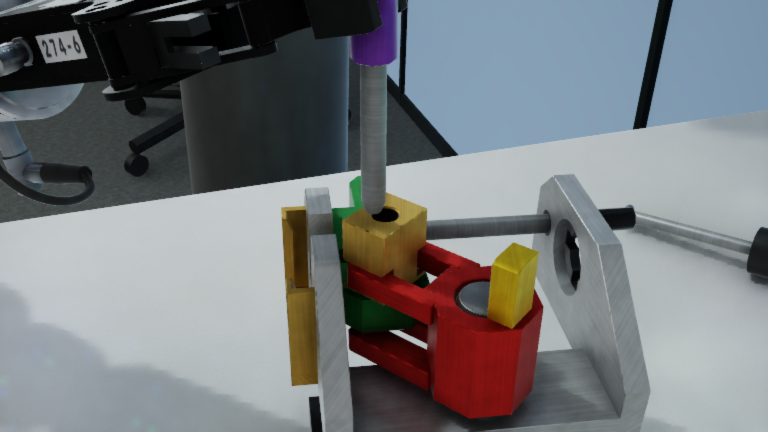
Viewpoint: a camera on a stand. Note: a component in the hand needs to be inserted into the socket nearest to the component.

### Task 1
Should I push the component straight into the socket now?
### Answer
Not yet. Shift the component 4 mm right and 6 mm away from the camera. Then push it straight in.
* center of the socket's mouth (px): (385, 214)
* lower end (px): (373, 210)
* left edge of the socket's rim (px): (371, 214)
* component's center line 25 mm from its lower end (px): (373, 141)
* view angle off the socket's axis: 57.9°
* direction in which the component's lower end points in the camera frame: [-0.01, 0.86, 0.52]
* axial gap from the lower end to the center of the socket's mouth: 5 mm
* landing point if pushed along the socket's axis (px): (373, 223)
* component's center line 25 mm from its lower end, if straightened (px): (374, 142)
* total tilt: 1.4°
